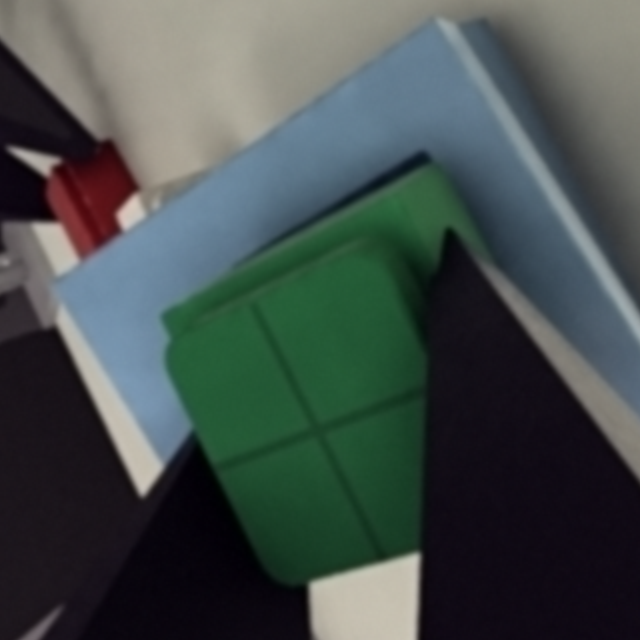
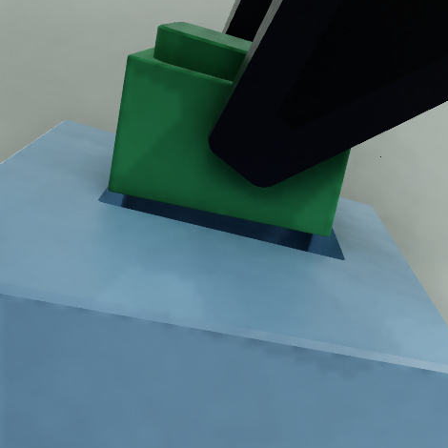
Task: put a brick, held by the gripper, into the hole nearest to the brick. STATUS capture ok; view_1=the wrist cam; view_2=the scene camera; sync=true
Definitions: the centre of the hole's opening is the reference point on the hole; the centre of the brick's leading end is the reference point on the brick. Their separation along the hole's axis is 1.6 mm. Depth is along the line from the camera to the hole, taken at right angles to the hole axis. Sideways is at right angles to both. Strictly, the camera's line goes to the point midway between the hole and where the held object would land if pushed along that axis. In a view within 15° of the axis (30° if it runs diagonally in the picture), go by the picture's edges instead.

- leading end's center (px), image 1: (393, 316)
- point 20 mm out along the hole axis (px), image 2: (263, 86)
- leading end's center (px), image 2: (232, 189)
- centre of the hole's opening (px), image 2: (232, 201)
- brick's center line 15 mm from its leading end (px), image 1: (353, 377)
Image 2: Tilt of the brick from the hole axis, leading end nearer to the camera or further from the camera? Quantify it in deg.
further, 1°
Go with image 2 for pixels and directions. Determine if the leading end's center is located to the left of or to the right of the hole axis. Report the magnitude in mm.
left, 0.5 mm
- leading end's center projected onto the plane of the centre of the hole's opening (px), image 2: (229, 198)
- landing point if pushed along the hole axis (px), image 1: (396, 311)
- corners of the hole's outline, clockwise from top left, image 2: (133, 150), (322, 202), (345, 261), (96, 201)
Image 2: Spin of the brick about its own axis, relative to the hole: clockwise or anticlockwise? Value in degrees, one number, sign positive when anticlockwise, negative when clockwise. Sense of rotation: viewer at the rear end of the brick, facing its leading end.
-3
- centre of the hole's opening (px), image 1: (387, 319)
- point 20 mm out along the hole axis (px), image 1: (337, 414)
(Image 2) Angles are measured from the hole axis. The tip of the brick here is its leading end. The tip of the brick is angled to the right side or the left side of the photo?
It is angled to the right side.
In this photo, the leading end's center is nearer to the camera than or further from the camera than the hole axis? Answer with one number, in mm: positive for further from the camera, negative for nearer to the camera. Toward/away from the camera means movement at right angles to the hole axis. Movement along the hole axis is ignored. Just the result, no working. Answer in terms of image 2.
+1.7
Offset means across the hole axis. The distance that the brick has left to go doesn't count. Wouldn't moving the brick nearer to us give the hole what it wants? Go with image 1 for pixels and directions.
No
